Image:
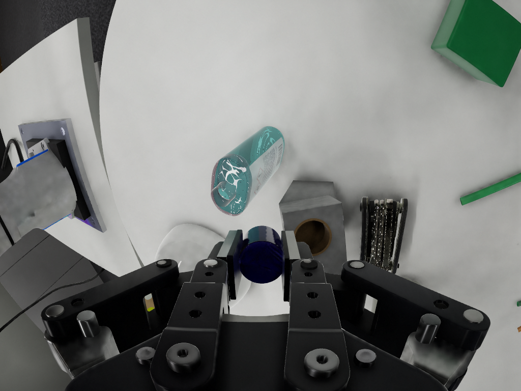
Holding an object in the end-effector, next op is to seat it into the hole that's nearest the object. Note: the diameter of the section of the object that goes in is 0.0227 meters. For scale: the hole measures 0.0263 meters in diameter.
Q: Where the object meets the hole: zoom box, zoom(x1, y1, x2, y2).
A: zoom(170, 120, 380, 330)
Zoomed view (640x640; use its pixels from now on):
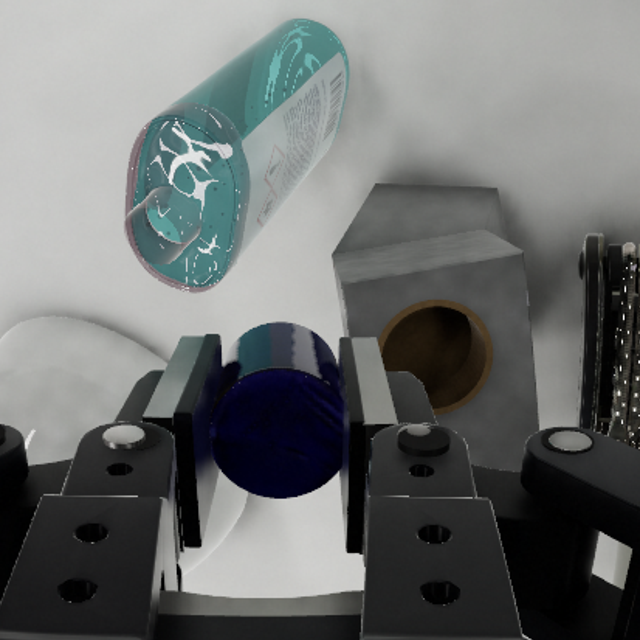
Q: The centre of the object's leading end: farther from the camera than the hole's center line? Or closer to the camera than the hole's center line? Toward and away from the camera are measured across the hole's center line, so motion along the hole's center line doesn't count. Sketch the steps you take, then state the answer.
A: Leading end at (280, 377), hole at (434, 358)
Gap along the axis ≈ 41.6 mm
Pushed straight in, it lands at (281, 322)
Its miss has a component of 82.3 px closer to the camera
Scale that way ≈ 3.97 px/mm
Offset = 82.3 / 3.97 = 20.7 mm
=> closer
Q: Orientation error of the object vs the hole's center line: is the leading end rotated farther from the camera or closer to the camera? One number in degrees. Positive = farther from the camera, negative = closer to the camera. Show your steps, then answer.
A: Leading end at (280, 377)
20 mm back along its center line: (280, 419)
If it were straight, that would be at (279, 415)
The difference has a component of 5.0 px farther from the camera
At about 5.67 px/mm, that's 5.0 / 5.67 = 0.9 mm
Its back end leans asin(0.9 / 20) = 3° that way, so its leading end points closer to the camera
=> -3
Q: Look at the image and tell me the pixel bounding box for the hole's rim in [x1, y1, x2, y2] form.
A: [381, 306, 486, 408]
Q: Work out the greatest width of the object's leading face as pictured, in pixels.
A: 117
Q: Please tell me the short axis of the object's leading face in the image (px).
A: 108
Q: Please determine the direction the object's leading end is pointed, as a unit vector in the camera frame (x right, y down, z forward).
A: [0.01, -0.18, 0.98]
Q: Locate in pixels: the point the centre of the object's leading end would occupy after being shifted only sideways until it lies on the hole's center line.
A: (471, 420)
